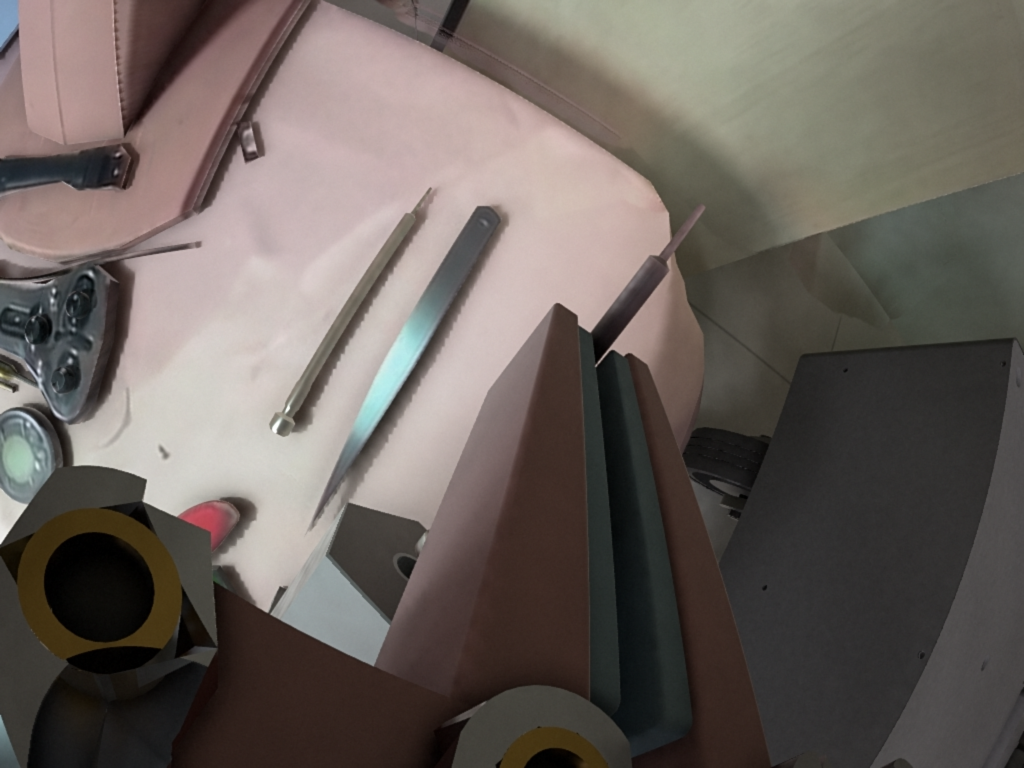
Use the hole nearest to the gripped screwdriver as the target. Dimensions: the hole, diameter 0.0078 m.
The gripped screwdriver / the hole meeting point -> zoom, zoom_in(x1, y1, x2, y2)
zoom_in(380, 530, 480, 630)
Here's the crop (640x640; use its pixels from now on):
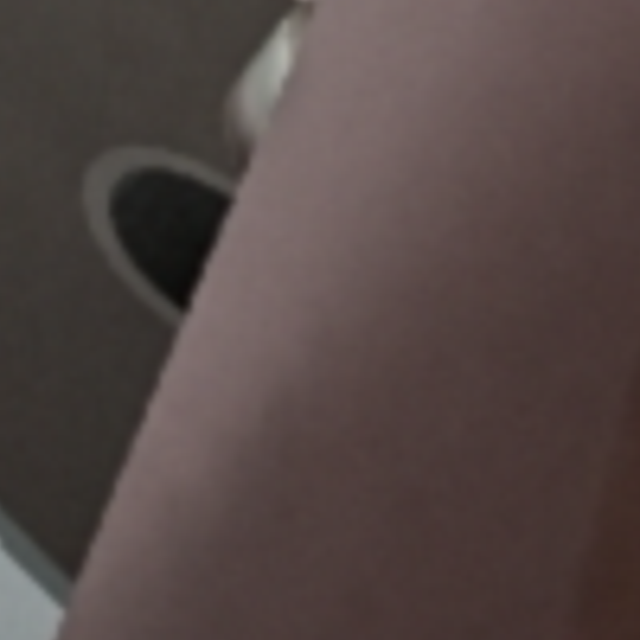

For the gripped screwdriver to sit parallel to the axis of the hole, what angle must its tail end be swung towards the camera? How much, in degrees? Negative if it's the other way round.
-11.1

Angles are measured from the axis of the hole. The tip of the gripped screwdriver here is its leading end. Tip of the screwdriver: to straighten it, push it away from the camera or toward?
Toward

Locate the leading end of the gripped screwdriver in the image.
(298, 164)

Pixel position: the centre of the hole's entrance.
(211, 255)

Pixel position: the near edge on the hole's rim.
(170, 304)

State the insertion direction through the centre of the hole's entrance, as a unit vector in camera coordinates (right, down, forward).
[-0.61, 0.78, 0.14]

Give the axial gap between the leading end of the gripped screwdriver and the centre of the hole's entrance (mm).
4.7

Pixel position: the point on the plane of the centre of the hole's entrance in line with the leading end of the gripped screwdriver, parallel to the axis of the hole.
(219, 259)

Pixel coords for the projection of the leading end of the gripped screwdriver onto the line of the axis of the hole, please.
(289, 160)
